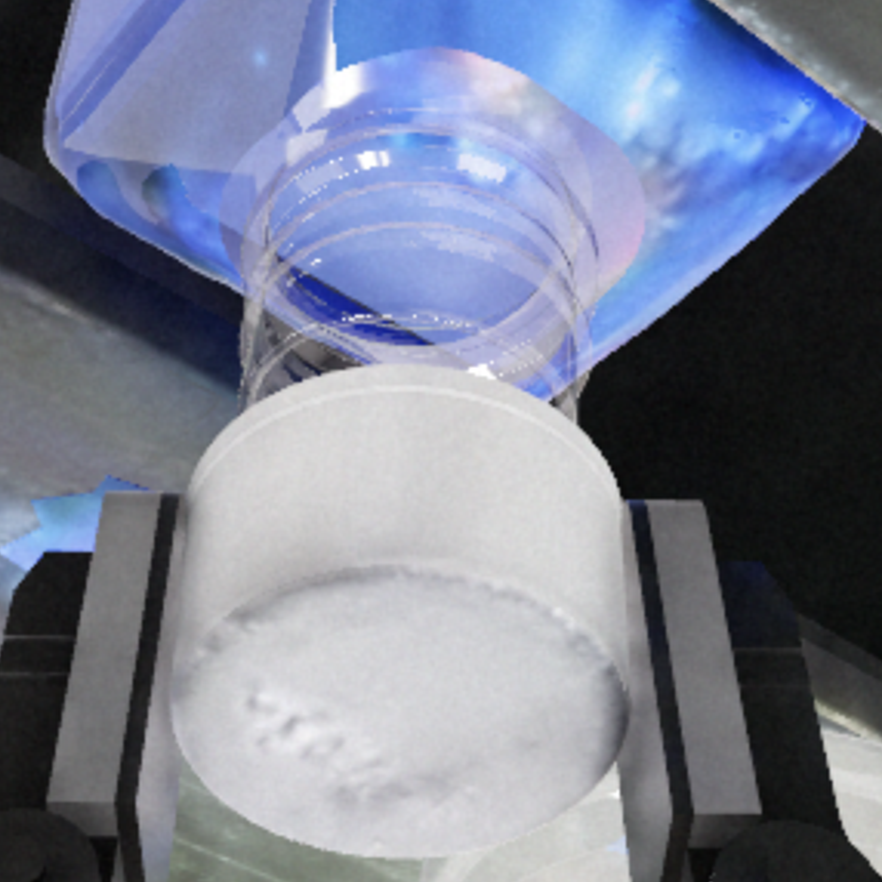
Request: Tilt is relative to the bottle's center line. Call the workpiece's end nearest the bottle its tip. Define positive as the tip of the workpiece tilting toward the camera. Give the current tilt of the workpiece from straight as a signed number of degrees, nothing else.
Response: -6
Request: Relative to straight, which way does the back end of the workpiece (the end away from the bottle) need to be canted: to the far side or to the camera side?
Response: Far side
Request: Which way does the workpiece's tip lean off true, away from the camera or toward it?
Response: Away
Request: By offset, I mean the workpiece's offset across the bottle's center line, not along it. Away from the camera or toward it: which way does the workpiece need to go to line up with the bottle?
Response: away
